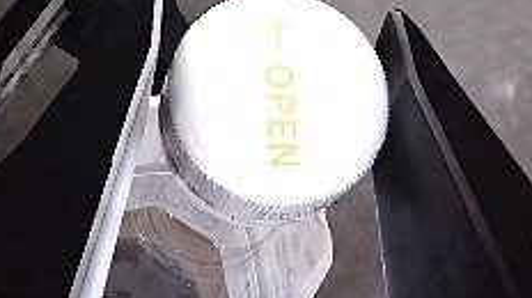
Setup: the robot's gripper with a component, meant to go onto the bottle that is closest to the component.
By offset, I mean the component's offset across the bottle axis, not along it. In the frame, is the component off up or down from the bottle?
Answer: down

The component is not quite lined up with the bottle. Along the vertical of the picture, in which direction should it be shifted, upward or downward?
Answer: Upward

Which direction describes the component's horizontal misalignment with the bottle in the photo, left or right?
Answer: Left

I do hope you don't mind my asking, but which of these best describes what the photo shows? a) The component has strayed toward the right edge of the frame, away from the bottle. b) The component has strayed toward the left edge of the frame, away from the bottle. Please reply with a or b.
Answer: b

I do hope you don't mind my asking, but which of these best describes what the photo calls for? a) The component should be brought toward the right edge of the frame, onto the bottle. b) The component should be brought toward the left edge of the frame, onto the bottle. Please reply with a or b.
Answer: a
